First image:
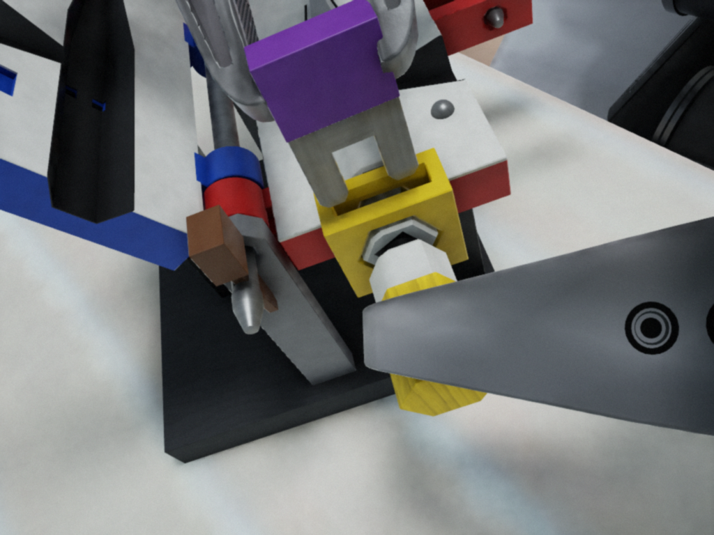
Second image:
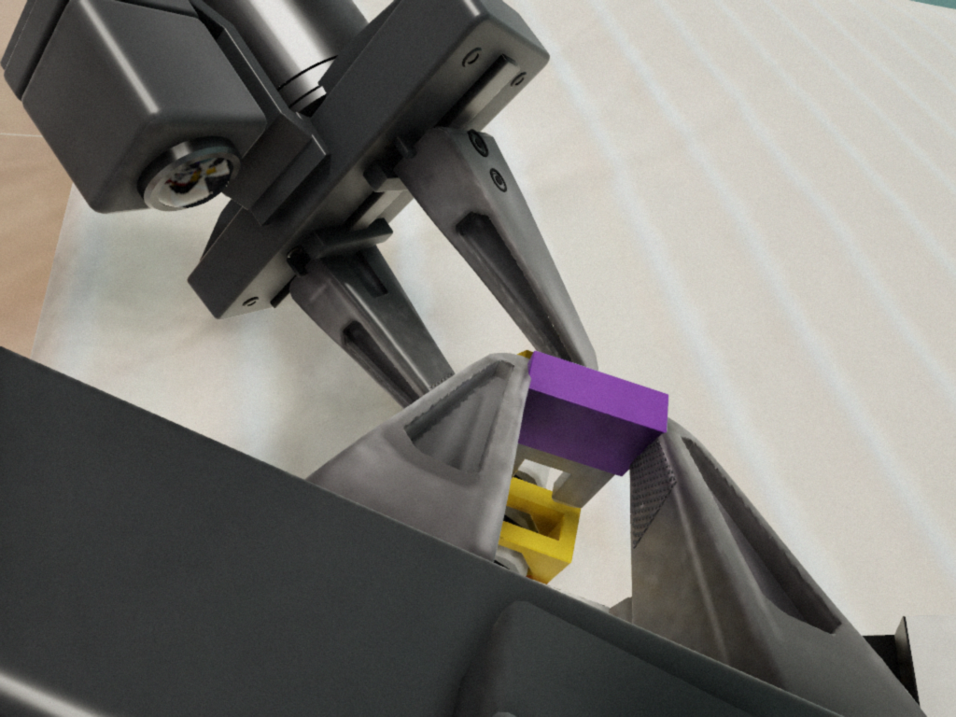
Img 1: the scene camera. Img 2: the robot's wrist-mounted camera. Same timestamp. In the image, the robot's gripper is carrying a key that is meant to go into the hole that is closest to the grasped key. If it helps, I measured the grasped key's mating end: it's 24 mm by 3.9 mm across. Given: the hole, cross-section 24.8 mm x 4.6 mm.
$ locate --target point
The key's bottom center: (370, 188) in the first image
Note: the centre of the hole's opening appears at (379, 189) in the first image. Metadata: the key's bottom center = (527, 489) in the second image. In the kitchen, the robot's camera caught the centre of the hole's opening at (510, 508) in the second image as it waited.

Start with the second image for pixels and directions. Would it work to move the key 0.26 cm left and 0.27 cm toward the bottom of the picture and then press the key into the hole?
Not yet. Twist the key 2° clockwise, as seen from its back end. Then make that move, and slide it straight in.

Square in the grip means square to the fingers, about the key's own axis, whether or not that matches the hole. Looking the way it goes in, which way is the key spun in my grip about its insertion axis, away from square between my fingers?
Counterclockwise

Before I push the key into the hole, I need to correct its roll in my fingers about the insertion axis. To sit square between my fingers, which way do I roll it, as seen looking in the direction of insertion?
Clockwise
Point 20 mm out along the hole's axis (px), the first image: (357, 130)
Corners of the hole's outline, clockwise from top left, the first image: (329, 197), (424, 162), (432, 181), (333, 216)
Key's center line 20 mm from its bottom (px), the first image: (345, 125)
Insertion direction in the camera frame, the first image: [0.27, 0.53, 0.80]
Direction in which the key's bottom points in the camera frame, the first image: [0.28, 0.55, 0.79]
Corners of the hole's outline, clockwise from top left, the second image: (462, 477), (564, 514), (559, 540), (453, 502)
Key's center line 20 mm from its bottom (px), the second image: (556, 449)
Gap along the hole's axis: 0.50 cm
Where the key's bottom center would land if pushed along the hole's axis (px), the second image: (520, 497)
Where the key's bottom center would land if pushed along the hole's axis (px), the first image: (375, 201)
